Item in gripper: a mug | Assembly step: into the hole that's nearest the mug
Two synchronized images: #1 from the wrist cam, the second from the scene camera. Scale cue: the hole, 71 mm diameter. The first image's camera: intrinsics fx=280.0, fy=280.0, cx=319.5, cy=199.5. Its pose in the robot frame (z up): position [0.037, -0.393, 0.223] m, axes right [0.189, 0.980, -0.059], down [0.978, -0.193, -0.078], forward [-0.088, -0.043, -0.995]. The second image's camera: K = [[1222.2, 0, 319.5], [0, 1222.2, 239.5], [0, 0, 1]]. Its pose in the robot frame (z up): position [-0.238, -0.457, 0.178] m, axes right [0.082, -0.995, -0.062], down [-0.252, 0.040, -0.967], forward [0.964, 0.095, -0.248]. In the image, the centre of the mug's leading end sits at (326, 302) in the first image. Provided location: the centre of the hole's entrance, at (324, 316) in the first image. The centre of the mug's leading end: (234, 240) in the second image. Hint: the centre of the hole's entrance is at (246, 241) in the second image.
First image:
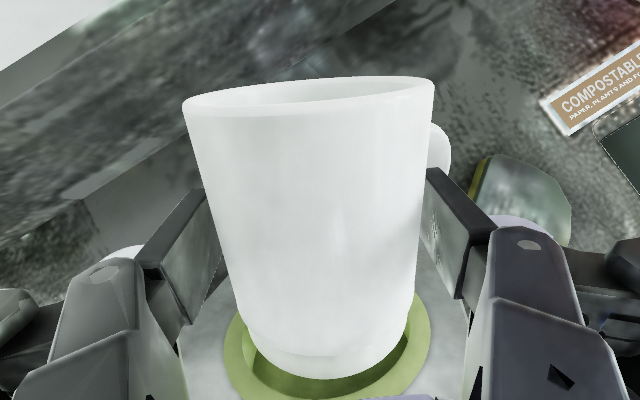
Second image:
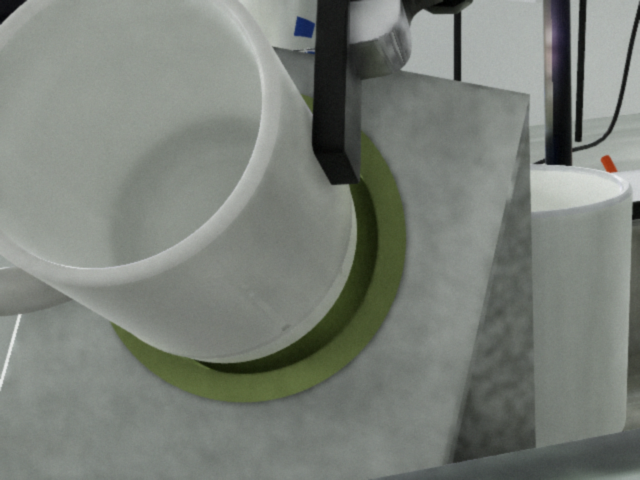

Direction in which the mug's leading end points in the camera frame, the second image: [0.22, 0.29, 0.93]
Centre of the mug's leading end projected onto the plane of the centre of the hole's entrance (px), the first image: (328, 314)
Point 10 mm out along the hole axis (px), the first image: (321, 297)
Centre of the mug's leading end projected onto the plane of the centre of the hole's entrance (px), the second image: (240, 244)
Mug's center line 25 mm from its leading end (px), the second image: (205, 211)
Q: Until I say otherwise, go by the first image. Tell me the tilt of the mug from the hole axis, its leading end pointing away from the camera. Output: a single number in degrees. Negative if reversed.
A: 7
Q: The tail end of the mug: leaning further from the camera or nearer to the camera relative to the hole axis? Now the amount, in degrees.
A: Nearer, 7°
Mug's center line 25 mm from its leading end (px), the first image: (322, 256)
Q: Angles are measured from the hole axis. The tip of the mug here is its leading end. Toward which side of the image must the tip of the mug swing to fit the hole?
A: Right
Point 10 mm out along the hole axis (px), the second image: (237, 234)
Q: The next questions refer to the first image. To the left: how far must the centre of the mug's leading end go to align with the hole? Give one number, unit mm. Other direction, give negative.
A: 1.7
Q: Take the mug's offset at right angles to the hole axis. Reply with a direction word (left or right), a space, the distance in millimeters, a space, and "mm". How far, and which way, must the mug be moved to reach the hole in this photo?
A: left 1.7 mm
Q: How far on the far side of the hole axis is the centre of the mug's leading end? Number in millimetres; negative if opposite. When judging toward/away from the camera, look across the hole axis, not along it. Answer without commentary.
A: 0.7
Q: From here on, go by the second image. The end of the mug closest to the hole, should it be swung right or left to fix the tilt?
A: It should be swung left.
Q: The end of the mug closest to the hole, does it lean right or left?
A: It leans right.
